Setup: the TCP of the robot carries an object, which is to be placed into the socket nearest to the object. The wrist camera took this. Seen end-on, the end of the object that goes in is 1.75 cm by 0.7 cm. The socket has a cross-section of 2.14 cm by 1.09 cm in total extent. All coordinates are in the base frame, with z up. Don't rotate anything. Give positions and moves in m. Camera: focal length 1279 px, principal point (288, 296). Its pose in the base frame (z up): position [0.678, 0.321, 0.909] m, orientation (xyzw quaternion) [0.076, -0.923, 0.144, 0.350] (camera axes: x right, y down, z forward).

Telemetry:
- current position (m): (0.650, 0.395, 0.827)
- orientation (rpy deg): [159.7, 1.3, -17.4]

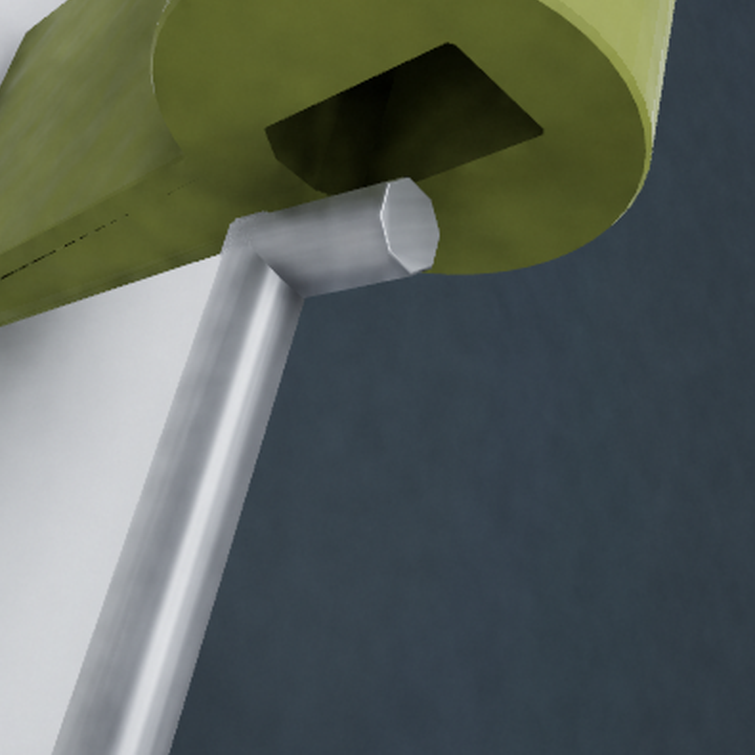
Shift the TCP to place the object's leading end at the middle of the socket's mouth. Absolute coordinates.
(0.650, 0.390, 0.833)
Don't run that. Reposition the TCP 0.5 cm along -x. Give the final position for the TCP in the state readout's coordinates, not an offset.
(0.645, 0.395, 0.827)
